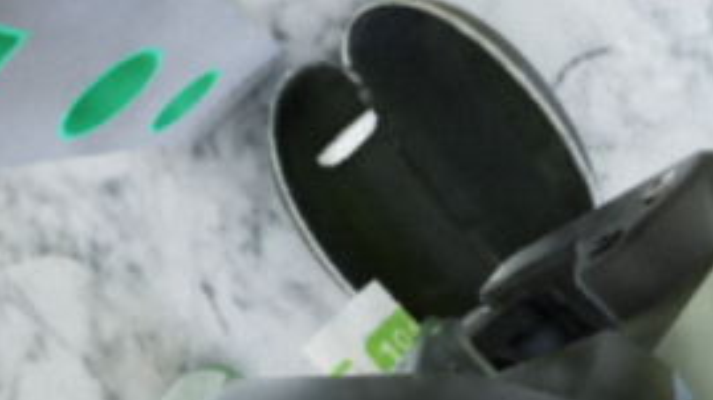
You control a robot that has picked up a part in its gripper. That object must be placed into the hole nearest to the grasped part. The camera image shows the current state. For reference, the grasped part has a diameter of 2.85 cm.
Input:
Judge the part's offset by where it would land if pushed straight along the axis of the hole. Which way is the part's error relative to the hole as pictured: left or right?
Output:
Right
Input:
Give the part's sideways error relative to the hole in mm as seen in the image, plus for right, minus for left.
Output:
+3 mm
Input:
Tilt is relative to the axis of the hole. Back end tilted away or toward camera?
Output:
toward
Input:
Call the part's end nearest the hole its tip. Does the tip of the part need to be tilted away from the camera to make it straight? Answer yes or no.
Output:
no
